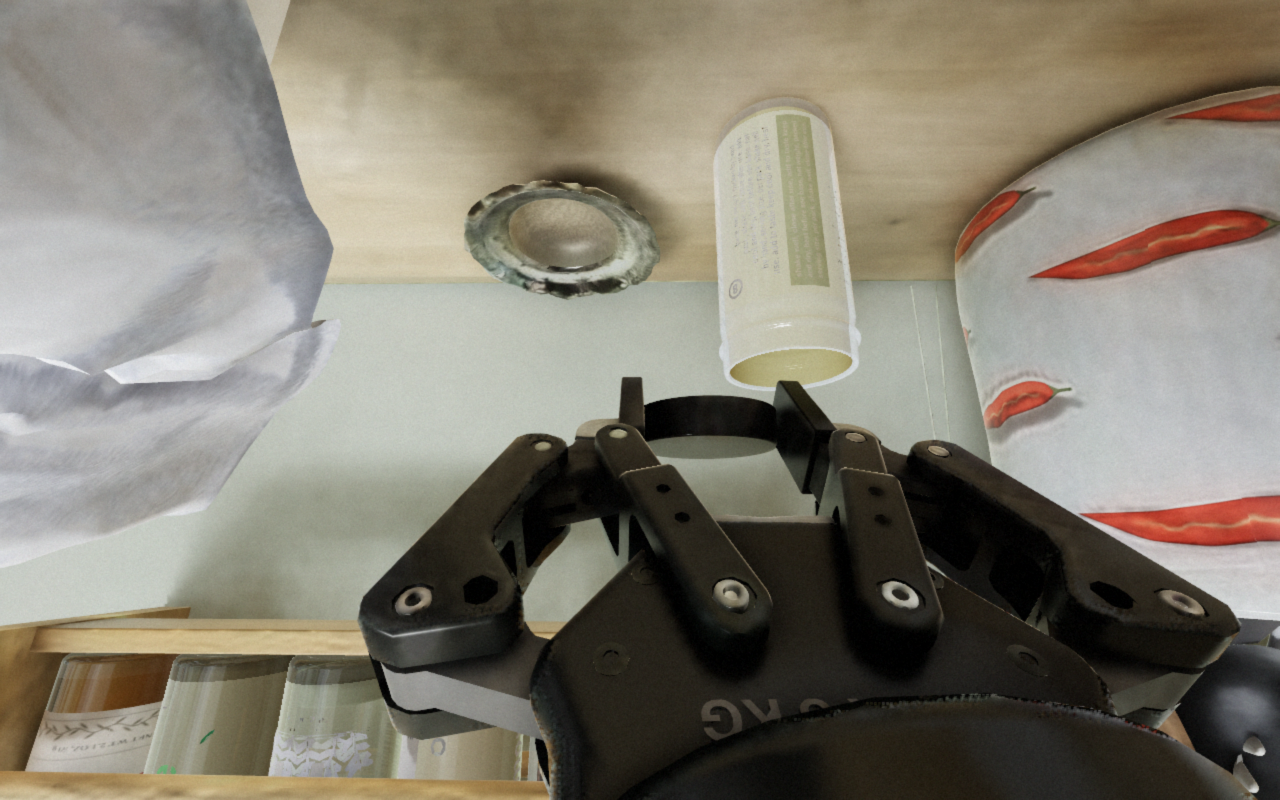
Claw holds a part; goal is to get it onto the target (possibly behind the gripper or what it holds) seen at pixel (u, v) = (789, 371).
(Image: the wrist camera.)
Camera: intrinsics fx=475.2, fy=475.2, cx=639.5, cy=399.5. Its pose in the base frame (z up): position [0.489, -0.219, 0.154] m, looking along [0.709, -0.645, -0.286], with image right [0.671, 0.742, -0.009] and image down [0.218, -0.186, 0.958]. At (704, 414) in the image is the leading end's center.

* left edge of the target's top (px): (723, 376)
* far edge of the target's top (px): (785, 391)
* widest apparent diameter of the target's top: 137 px
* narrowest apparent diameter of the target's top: 43 px
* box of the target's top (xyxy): [723, 346, 860, 391]
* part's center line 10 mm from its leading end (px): (704, 441)
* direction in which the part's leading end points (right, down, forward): [0.01, -0.96, 0.27]
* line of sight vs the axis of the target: 71°
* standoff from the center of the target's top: 13.0 mm
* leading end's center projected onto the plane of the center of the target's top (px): (703, 380)
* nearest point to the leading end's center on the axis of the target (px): (792, 407)
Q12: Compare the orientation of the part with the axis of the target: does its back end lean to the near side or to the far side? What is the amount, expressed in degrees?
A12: far side, 1°
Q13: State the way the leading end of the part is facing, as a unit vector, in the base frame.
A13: [-0.01, 0.01, -1.00]
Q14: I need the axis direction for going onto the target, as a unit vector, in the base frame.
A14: [0.00, 0.00, -1.00]
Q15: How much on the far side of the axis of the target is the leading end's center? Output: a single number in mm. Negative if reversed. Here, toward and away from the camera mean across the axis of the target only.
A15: 3.2
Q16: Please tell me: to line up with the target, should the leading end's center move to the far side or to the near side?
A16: near side
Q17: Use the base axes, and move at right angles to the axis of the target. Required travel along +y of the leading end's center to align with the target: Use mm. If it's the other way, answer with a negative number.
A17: 28.2
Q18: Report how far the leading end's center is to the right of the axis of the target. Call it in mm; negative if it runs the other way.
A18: -30.5
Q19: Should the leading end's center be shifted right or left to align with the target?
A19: right
